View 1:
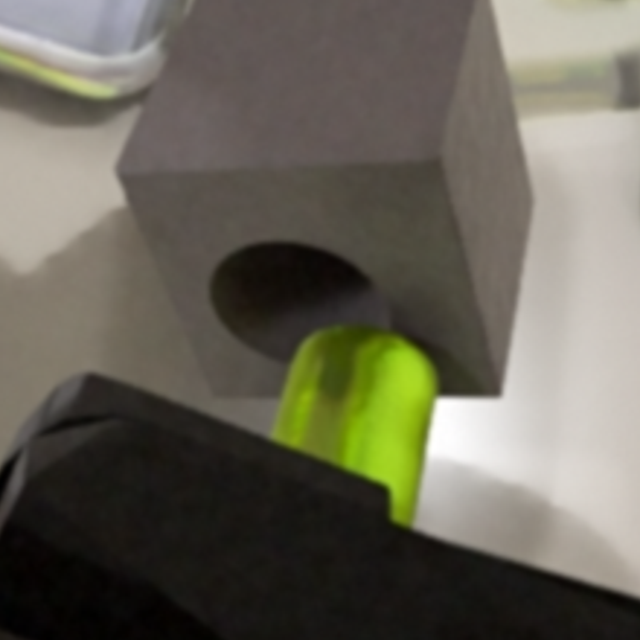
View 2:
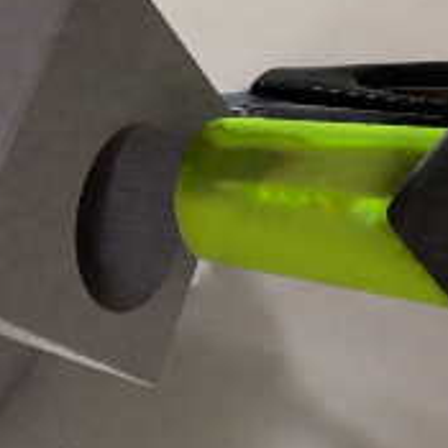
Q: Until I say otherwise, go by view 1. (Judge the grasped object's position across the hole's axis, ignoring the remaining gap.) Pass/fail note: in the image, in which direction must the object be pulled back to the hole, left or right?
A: Left
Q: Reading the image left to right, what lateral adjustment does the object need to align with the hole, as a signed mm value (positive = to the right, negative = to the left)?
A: -10 mm
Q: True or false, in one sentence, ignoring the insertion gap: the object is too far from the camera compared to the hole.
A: True, it is too far from the camera.
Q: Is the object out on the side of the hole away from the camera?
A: Yes
